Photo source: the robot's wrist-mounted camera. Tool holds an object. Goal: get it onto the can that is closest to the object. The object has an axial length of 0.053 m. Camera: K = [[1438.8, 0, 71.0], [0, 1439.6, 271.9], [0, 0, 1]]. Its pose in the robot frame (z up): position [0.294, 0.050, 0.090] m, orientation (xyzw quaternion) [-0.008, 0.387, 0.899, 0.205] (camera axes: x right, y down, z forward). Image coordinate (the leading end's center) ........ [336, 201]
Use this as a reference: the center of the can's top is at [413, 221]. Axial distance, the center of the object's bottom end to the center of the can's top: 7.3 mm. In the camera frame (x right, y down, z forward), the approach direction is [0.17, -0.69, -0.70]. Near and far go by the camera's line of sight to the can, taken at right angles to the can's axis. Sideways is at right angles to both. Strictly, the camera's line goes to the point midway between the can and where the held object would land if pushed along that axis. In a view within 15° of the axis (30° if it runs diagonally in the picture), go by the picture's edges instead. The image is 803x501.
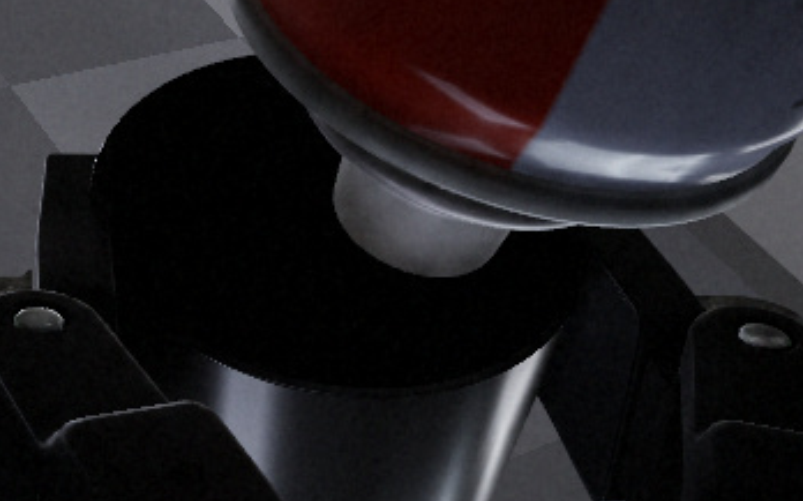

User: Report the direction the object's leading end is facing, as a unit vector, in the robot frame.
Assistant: [0.13, -0.07, -0.99]

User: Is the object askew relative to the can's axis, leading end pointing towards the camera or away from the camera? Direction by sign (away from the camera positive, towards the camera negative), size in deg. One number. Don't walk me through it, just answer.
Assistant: -4

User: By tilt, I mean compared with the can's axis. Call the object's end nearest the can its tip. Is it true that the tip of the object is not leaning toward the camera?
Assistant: No

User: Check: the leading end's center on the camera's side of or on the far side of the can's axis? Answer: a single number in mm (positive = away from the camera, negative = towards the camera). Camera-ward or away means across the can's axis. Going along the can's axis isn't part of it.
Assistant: 7.3

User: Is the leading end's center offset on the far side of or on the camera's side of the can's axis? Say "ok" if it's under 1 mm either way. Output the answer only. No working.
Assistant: Far side

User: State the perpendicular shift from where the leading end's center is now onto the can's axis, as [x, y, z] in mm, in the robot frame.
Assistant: [-7.5, -7.6, 0.0]

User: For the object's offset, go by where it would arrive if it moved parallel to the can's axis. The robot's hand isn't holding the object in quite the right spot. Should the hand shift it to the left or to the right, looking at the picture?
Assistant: It should shift it to the right.

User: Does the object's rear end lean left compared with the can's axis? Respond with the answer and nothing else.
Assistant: No

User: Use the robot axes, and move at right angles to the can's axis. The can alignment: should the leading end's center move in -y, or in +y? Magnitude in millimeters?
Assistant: -y, 7.6 mm

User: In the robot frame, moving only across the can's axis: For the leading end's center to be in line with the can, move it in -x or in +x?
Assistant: -x
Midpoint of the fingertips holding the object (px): [302, 222]
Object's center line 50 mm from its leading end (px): [276, 479]
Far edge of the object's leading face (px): [399, 63]
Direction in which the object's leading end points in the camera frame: [0.03, -0.69, -0.72]
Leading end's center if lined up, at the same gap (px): [388, 272]
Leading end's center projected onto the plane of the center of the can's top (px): [358, 150]
